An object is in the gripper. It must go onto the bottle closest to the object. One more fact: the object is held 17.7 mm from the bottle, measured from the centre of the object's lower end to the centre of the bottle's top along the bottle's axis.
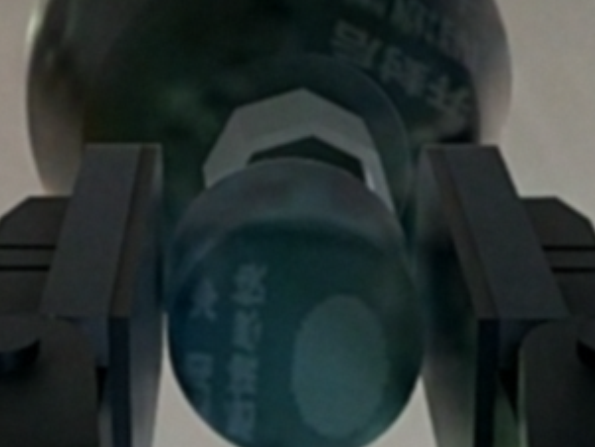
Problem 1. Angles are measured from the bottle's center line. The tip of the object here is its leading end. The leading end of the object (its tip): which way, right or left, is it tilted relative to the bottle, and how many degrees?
Right, 3.2°
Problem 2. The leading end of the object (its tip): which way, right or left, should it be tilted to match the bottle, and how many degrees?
Left, 3.2°
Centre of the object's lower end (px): (289, 277)
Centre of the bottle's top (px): (302, 211)
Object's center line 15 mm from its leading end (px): (296, 348)
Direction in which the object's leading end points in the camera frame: [0.00, -0.26, 0.97]
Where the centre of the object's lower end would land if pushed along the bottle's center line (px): (273, 212)
